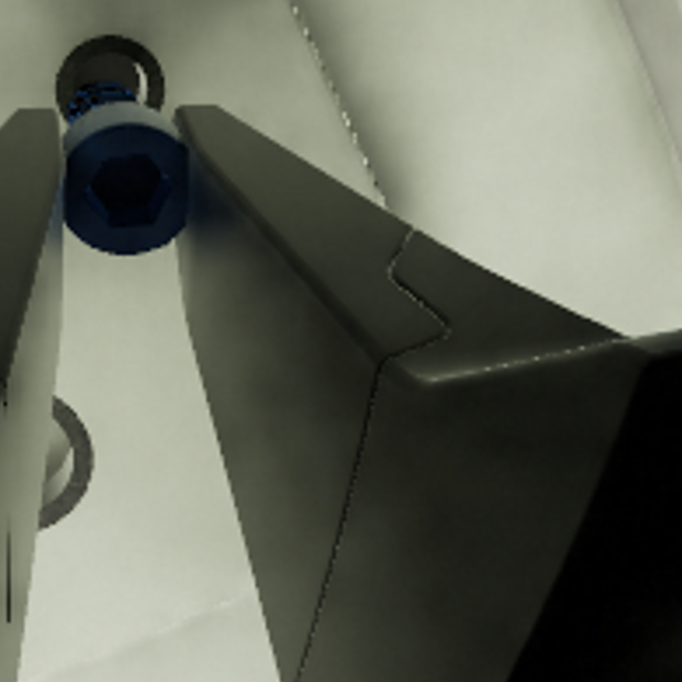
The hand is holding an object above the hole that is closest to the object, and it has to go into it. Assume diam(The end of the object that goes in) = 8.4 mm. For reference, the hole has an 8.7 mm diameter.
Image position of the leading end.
[102, 113]

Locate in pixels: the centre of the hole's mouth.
[110, 89]

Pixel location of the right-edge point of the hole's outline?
[147, 89]

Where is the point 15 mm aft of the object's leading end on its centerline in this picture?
[113, 148]

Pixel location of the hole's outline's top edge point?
[110, 52]

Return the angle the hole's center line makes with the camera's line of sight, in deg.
6.8 deg

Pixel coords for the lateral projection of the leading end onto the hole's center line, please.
[113, 94]

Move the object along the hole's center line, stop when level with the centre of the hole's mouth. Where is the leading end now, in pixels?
[99, 107]

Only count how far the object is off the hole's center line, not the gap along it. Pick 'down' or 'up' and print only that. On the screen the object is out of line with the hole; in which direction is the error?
down

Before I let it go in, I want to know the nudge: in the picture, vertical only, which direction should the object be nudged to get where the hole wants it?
Up

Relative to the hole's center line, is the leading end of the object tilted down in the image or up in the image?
up

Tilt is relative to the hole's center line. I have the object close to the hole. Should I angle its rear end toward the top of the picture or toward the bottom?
Top

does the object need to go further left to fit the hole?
no

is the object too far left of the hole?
yes
